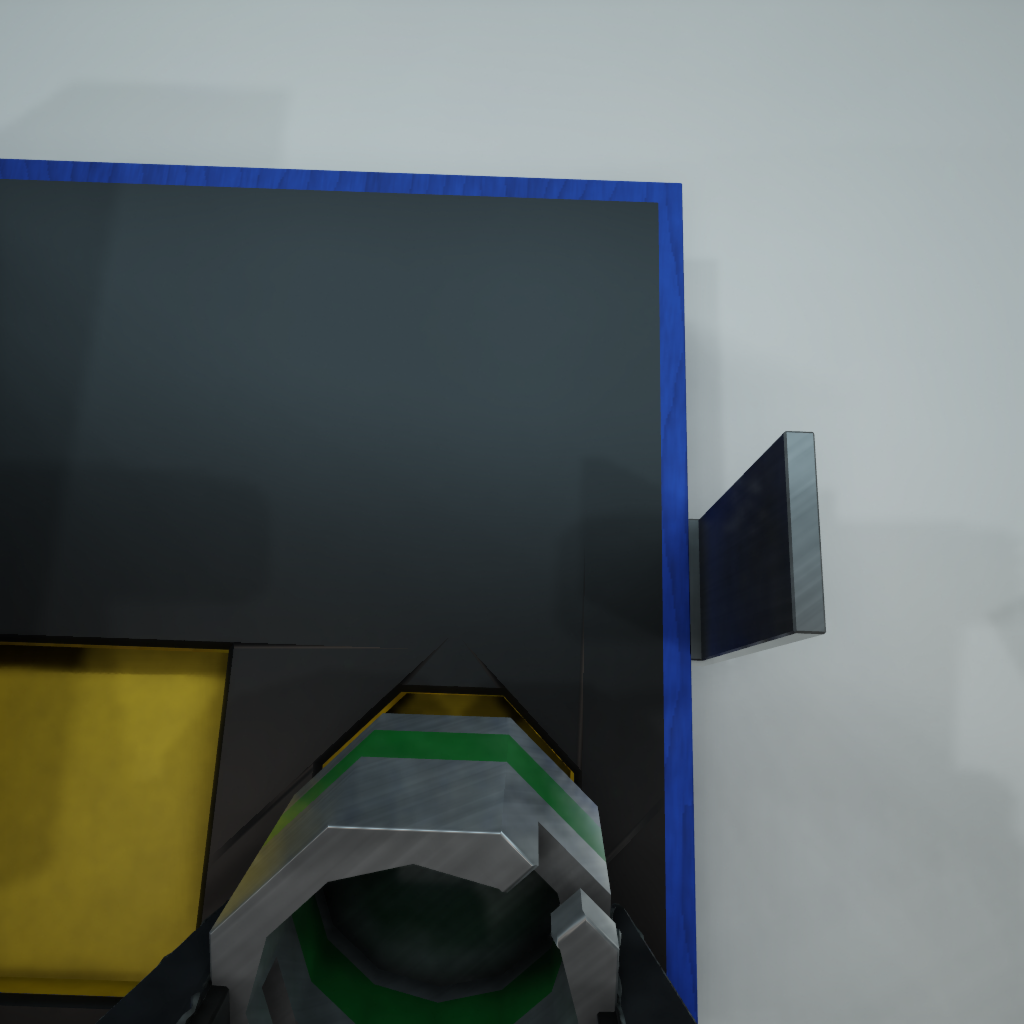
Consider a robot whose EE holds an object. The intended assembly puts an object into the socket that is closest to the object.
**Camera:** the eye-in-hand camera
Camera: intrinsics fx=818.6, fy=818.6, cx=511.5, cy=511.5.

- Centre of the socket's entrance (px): [443, 826]
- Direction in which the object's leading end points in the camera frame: [0.03, -0.13, 0.99]

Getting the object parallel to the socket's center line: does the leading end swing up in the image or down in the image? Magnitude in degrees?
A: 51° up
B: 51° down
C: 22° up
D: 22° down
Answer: D

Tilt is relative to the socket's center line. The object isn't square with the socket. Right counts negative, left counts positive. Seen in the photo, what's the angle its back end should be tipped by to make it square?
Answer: -2°

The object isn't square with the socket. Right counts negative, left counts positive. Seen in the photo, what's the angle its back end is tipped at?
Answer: 2°
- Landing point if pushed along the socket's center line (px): [455, 834]
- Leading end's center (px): [444, 858]
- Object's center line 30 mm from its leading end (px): [411, 1020]

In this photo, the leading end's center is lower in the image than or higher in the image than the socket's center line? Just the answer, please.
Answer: Lower

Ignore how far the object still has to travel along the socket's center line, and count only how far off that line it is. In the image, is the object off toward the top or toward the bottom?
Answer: Bottom

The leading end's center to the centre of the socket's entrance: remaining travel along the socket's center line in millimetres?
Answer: Hard to tell when looking along the axis: about 15 to 31 mm. A look from the side would help.
